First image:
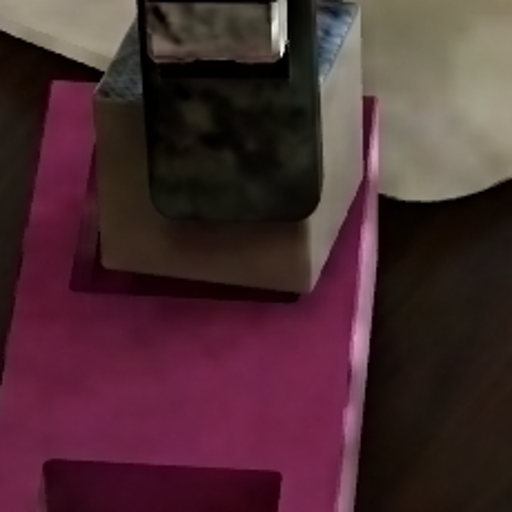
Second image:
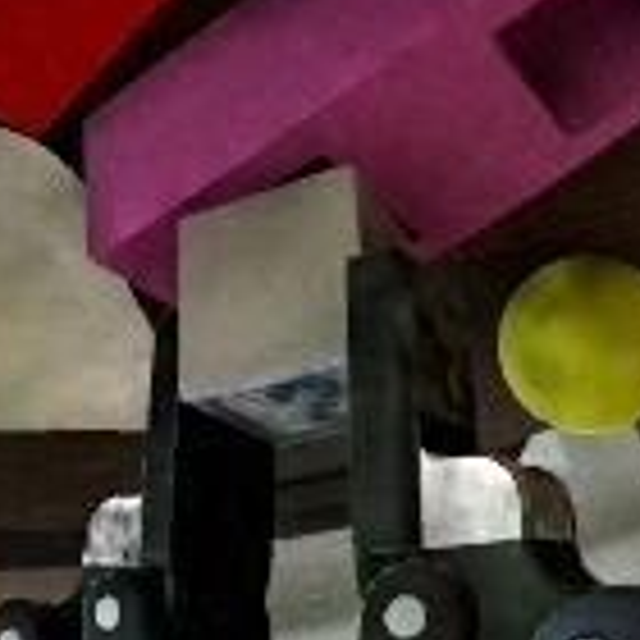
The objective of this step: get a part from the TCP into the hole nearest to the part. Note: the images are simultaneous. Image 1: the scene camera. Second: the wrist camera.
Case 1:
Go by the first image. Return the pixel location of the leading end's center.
(234, 223)
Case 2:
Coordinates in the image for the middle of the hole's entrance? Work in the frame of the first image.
(194, 219)
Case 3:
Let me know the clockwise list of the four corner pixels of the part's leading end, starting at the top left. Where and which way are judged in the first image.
(158, 152), (364, 177), (313, 298), (100, 271)
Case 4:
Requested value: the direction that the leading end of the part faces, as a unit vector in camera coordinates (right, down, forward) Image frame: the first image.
[0.03, 0.82, 0.57]
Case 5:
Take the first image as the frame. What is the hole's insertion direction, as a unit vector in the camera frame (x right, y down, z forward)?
[0.00, 0.71, 0.70]
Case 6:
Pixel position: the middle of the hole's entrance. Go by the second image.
(303, 244)
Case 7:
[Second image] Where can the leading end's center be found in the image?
(303, 234)
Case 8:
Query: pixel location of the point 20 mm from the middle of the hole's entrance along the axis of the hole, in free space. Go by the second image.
(331, 349)
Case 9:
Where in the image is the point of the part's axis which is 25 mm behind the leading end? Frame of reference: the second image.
(321, 387)
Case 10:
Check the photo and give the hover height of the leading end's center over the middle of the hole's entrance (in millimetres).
3.1 mm
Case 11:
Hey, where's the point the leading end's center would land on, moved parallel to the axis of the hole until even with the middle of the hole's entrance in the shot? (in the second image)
(299, 218)
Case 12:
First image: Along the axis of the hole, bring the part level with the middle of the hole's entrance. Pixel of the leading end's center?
(234, 240)
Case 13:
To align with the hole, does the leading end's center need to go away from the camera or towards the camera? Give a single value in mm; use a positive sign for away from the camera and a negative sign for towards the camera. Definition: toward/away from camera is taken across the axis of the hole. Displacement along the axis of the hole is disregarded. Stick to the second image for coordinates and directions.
+6.6
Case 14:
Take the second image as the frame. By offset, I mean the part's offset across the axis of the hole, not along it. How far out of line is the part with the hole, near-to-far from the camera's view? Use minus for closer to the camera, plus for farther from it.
-6.6 mm
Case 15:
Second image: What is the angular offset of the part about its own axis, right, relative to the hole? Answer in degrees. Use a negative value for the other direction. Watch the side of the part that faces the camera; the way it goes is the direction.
+10.0
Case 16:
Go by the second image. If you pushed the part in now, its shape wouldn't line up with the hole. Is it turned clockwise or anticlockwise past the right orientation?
It's turned clockwise past it.
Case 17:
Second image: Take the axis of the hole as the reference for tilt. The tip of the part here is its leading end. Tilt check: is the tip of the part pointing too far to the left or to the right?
right
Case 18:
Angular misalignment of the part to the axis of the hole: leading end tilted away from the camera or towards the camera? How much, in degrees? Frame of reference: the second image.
towards, 6.8 degrees
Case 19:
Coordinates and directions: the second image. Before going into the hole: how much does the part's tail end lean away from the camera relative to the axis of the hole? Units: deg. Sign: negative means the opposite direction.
+6.8
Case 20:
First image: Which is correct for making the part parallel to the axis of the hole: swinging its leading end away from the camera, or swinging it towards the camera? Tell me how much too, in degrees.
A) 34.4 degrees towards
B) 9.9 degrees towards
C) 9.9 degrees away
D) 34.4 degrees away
C
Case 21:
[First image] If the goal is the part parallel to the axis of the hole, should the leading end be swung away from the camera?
yes
